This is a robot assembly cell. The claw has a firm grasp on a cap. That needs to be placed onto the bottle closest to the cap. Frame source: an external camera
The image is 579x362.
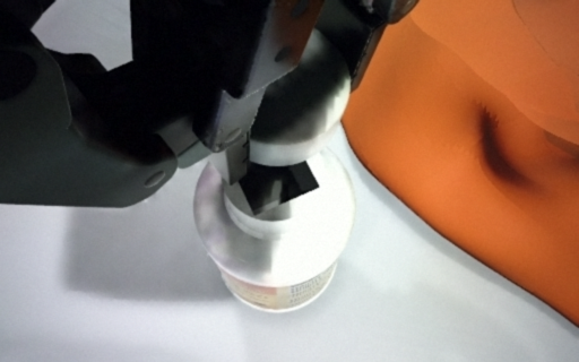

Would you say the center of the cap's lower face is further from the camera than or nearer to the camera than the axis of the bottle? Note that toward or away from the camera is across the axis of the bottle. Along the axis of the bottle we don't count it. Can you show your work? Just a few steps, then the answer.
Leading end at (275, 104), bottle at (273, 172)
Gap along the axis ≈ 7.0 mm
Pushed straight on, it lands at (276, 116)
Its miss has a component of 55.0 px further from the camera
Scale that way ≈ 2.92 px/mm
Offset = 55.0 / 2.92 = 18.8 mm
So: Further
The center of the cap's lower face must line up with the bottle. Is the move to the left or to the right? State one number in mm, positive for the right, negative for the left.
-1.6
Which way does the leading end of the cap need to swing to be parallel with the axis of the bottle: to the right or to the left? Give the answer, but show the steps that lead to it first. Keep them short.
Leading end at (275, 104)
10 mm back along its center line: (277, 87)
If it were straight, that would be at (275, 85)
The difference has a component of 2.6 px to the right
At about 3.59 px/mm, that's 2.6 / 3.59 = 0.7 mm
Its upper end leans asin(0.7 / 10) = 4° that way, so its leading end points to the left
So: Right
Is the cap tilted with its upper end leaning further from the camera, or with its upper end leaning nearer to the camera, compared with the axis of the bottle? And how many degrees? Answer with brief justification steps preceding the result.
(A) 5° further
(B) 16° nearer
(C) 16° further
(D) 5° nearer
Leading end at (275, 104)
10 mm back along its center line: (277, 87)
If it were straight, that would be at (275, 85)
The difference has a component of 2.6 px nearer to the camera
At about 3.01 px/mm, that's 2.6 / 3.01 = 0.9 mm
Its upper end leans asin(0.9 / 10) = 5° that way, so its leading end points further from the camera
So: D
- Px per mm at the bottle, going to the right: 3.4
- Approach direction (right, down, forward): [-0.01, 0.40, 0.92]
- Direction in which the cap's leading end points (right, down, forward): [-0.09, 0.32, 0.94]
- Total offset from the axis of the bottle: 18.9 mm
